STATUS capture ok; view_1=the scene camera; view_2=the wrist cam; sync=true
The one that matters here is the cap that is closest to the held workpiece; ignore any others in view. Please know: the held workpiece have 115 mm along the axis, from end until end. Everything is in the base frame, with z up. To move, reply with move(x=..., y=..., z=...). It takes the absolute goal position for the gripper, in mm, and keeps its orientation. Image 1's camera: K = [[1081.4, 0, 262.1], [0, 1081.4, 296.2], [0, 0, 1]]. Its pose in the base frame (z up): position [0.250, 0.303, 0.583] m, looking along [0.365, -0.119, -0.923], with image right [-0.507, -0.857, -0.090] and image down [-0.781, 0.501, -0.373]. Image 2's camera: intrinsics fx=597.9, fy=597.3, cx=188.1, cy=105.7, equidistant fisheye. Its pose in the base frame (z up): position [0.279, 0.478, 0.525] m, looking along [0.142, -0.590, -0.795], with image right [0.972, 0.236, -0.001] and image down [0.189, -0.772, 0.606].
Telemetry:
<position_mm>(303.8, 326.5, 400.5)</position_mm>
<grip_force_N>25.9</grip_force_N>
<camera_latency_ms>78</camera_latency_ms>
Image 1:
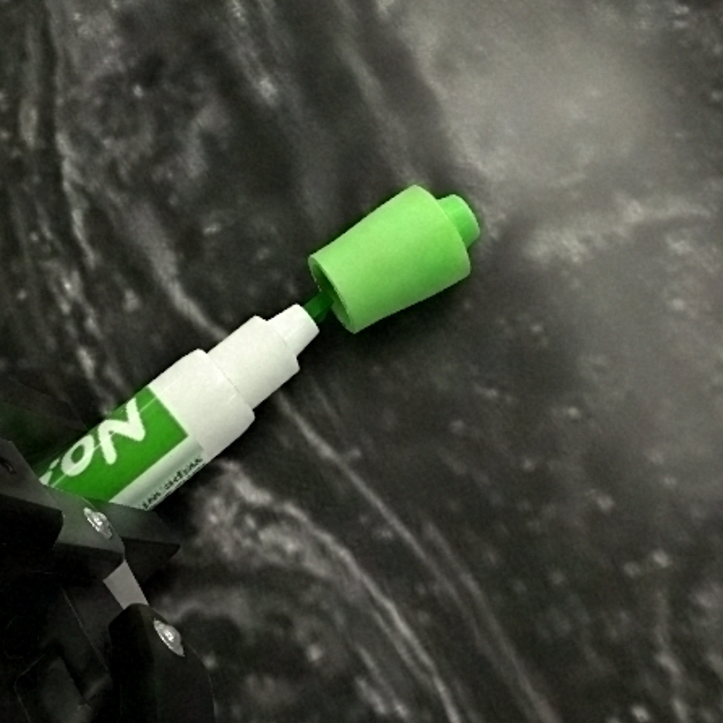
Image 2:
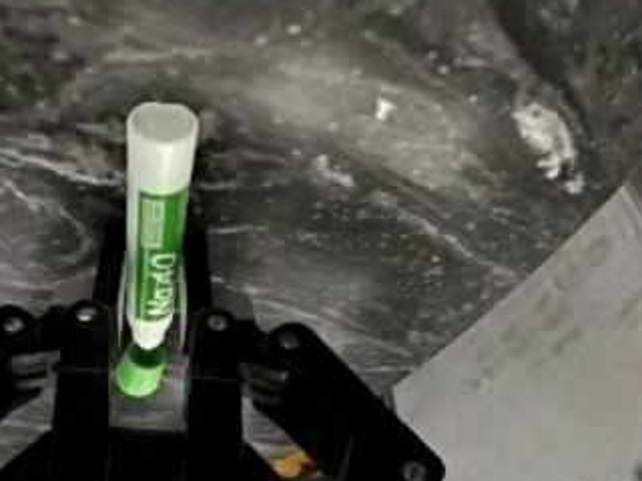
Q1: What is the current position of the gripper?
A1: (303.8, 326.5, 400.5)
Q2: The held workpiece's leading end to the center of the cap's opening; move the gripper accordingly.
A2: move(x=303.9, y=326.0, z=401.0)
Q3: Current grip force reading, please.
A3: 25.9 N
